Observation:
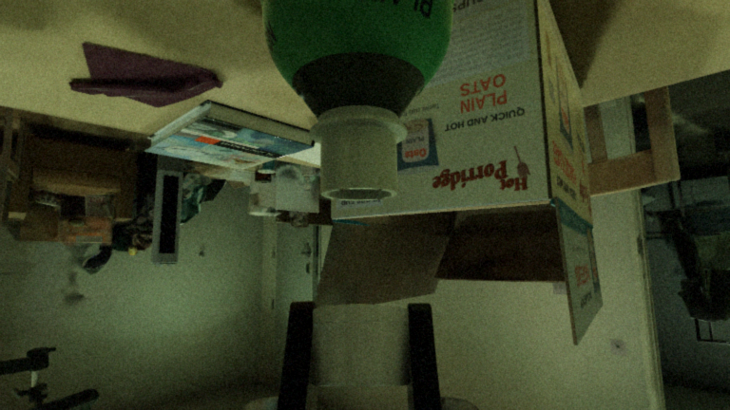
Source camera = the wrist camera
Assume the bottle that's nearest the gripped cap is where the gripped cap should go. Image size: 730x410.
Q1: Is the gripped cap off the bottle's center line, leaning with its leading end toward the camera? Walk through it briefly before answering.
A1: If it were straight, the gripped cap would be seen about 98° from end-on
It's seen about 82° from end-on
Its tail end leans 98 - 82 = 16° toward the camera, so its leading end points away from the camera
Answer: no
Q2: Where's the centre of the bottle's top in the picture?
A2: (359,195)
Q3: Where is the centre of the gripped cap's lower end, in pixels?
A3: (361,311)
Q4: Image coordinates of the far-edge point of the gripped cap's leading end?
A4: (360,318)
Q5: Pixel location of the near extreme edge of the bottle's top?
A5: (359,187)
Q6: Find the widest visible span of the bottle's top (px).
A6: 77 px
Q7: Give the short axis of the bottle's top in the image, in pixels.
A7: 13 px
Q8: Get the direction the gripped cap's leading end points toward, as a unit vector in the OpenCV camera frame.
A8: [0.00, -0.92, 0.40]
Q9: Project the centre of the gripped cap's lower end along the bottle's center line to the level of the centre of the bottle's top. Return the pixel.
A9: (359,195)
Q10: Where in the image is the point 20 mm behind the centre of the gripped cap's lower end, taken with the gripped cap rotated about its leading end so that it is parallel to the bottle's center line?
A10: (361,378)
